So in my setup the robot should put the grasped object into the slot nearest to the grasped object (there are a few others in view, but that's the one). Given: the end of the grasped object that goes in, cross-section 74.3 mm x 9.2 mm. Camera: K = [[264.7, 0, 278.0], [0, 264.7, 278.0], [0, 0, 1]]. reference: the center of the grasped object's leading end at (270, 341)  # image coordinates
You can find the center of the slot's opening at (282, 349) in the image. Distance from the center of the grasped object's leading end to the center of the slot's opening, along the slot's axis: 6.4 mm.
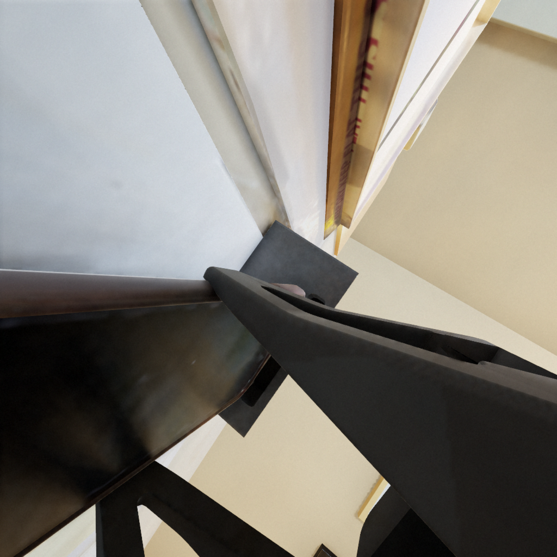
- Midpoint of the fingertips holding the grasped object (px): (164, 374)
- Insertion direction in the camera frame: [0.16, 0.15, 0.98]
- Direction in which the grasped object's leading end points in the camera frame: [0.38, 0.04, 0.92]
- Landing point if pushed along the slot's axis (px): (272, 340)
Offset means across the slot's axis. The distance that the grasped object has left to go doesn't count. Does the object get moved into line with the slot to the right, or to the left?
right
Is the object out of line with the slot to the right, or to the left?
left
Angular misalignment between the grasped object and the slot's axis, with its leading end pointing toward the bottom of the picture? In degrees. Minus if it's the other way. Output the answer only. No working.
-5.7
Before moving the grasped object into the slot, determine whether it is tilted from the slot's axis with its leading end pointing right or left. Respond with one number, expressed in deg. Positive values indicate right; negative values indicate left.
13.3
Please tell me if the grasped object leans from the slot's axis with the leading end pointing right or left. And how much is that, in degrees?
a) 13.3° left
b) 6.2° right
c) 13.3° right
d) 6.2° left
c
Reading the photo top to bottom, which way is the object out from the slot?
Toward the top
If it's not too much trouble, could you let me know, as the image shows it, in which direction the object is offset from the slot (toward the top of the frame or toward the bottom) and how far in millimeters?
Toward the top of the frame, 5.0 mm
